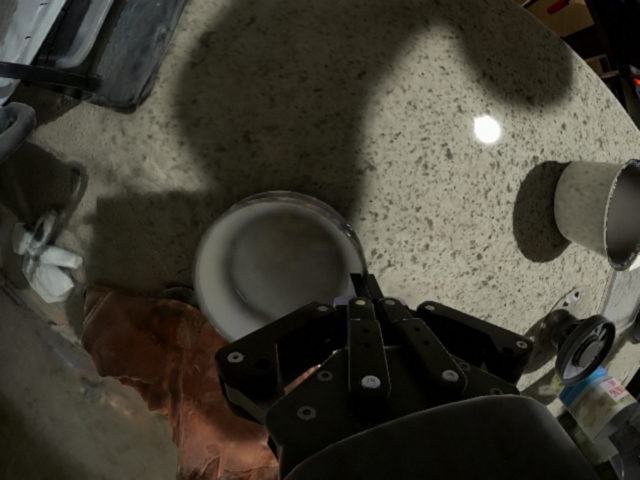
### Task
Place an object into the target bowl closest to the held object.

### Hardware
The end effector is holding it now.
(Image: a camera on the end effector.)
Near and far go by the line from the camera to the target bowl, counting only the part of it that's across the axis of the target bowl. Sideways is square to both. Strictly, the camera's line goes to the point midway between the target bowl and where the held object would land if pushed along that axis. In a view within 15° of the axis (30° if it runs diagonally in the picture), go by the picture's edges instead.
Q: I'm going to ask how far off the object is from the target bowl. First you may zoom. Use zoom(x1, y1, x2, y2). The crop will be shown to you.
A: zoom(150, 120, 450, 420)
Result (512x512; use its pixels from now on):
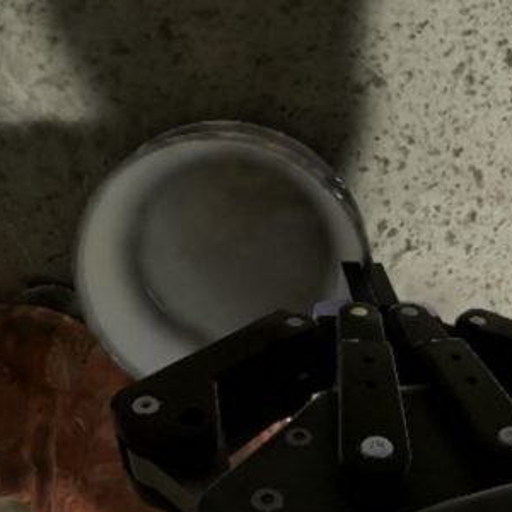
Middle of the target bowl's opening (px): (224, 267)
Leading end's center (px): (232, 251)
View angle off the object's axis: 22 degrees
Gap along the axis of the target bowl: 0.0084 m
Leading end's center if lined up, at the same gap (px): (221, 275)
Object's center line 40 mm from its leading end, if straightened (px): (216, 293)
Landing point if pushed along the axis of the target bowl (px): (235, 244)
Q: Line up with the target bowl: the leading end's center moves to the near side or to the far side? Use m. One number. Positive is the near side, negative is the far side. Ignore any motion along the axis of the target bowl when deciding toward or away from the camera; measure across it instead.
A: -0.0127
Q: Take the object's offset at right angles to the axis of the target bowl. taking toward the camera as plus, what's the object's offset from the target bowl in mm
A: +12.7 mm
